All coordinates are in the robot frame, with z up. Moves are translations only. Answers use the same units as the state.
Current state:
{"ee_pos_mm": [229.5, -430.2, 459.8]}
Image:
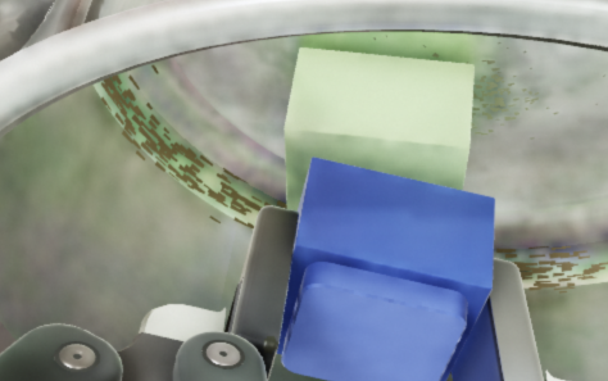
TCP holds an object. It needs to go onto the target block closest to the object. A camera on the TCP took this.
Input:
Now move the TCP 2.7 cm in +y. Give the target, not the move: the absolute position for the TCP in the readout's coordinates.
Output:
[229.5, -403.2, 459.8]

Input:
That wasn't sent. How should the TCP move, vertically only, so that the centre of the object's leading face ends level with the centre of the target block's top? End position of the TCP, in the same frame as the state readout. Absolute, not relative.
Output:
[229.5, -430.2, 453.3]
